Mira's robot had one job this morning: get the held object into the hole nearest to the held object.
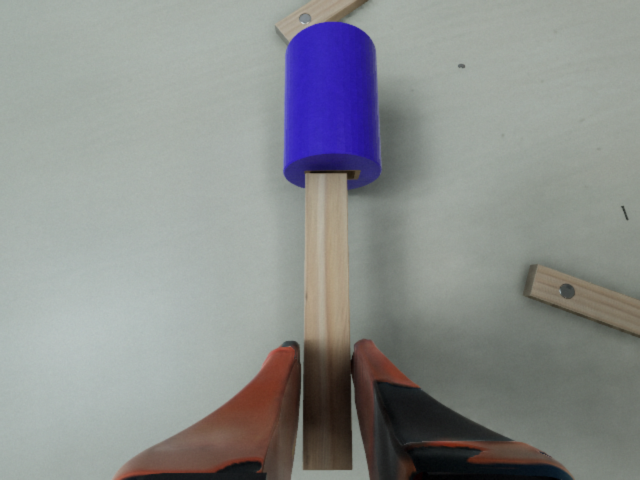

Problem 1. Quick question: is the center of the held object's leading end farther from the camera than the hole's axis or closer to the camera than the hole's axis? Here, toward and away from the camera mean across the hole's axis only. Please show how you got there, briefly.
Leading end at (326, 175), hole at (332, 175)
Gap along the axis ≈ 2.7 mm
Pushed straight in, it lands at (326, 169)
Its miss has a component of 5.9 px closer to the camera
Scale that way ≈ 0.93 px/mm
Offset = 5.9 / 0.93 = 6.3 mm
=> closer
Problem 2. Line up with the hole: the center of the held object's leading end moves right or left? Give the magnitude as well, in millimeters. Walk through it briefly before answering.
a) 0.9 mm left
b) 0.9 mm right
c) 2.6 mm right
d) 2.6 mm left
Leading end at (326, 175), hole at (332, 175)
Gap along the axis ≈ 2.7 mm
Pushed straight in, it lands at (326, 169)
Its miss has a component of 6.0 px left
Scale that way ≈ 2.34 px/mm
Offset = 6.0 / 2.34 = 2.6 mm
=> c
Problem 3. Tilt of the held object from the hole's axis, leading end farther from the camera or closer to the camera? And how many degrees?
1 degree farther
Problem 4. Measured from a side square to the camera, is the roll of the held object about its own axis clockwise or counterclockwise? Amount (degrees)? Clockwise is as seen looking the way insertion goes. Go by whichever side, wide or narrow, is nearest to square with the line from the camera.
1 degree clockwise
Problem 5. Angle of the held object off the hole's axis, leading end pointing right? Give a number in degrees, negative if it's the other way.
0
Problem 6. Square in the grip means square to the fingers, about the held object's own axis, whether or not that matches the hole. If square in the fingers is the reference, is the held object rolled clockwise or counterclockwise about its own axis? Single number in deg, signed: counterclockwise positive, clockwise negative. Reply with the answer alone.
1
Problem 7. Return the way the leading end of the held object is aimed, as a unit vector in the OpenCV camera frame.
[0.00, -0.98, 0.19]
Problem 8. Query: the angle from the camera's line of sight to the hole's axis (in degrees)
68
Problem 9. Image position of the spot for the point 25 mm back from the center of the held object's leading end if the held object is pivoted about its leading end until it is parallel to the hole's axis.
(326, 234)
